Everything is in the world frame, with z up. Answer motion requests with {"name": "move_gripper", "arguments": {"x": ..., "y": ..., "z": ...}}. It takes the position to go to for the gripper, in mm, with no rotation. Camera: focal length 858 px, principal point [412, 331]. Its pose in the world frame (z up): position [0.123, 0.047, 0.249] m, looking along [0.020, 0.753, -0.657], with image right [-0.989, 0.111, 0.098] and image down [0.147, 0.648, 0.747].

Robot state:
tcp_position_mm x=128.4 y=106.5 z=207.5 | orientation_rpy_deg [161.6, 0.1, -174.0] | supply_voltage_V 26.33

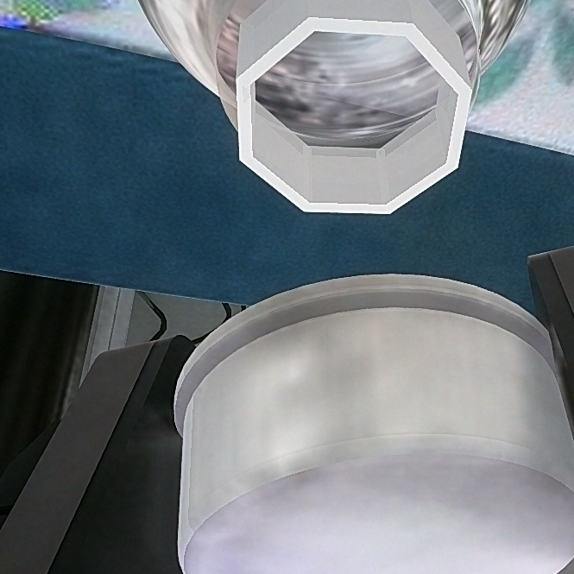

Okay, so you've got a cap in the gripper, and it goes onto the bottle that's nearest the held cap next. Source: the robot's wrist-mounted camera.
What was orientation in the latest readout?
[161.6, 0.1, -174.0]
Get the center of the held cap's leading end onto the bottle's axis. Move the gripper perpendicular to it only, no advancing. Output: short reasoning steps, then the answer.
Now at x=128.4 y=106.5 z=207.5
Move by x=-0.7 y=-3.0 z=0.0
x: 128.4 - 0.7 = 127.7
y: 106.5 - 3.0 = 103.5
z: 207.5 + 0.0 = 207.5
Answer: {"name": "move_gripper", "arguments": {"x": 127.7, "y": 103.5, "z": 207.5}}
